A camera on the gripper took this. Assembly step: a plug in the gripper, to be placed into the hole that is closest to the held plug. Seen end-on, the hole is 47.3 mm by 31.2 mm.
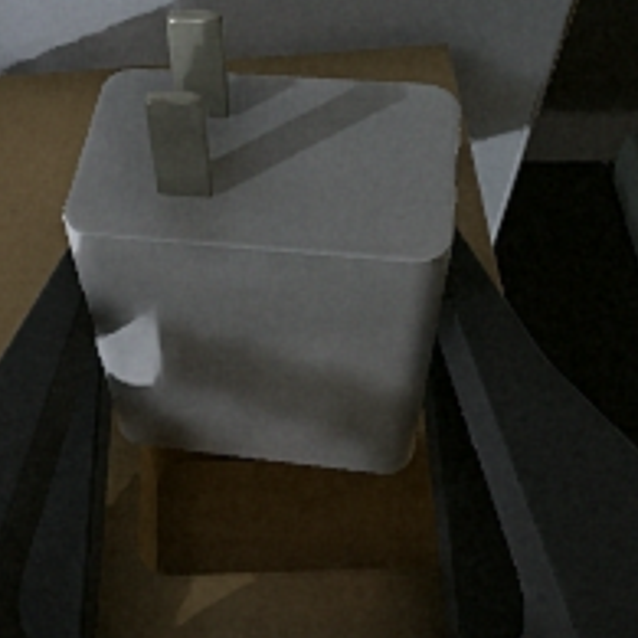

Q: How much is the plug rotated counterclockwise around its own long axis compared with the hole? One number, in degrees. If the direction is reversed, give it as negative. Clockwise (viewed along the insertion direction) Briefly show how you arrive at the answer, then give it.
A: Across its leading end, its midline runs from (131, 366) to (417, 397)
Matched to the hole, that would run from (128, 388) to (416, 374)
So it's rolled about 11° clockwise
=> -11
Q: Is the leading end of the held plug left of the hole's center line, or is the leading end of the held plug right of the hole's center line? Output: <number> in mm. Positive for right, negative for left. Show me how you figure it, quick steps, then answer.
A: Leading end at (270, 381), hole at (300, 471)
Gap along the axis ≈ 1.4 mm
Pushed straight in, it lands at (271, 386)
Its miss has a component of 28.9 px left
Scale that way ≈ 6.71 px/mm
Offset = 28.9 / 6.71 = 4.3 mm
=> -4.3
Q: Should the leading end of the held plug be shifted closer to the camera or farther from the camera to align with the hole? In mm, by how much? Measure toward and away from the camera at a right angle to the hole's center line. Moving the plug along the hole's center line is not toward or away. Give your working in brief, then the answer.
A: Leading end at (270, 381), hole at (300, 471)
Gap along the axis ≈ 1.4 mm
Pushed straight in, it lands at (271, 386)
Its miss has a component of 84.9 px farther from the camera
Scale that way ≈ 5.74 px/mm
Offset = 84.9 / 5.74 = 14.8 mm
=> closer, 14.8 mm
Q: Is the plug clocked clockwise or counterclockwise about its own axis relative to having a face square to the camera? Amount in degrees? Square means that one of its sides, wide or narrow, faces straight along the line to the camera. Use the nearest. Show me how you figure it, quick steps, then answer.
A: Across its leading end, its midline runs from (131, 366) to (417, 397)
Square to the camera, that would run from (129, 385) to (416, 377)
So it's rolled about 9° clockwise
=> clockwise, 9 degrees
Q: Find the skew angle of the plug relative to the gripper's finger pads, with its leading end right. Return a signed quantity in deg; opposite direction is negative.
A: 0
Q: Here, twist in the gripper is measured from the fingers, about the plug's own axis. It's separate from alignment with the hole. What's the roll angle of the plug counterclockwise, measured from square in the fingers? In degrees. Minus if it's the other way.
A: -8
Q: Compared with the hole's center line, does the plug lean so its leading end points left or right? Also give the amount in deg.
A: 0 degrees
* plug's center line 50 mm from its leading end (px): (263, 151)
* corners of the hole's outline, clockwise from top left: (141, 389), (449, 374), (483, 565), (137, 577)
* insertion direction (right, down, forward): [0.10, 0.58, 0.81]
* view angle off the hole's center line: 29 degrees
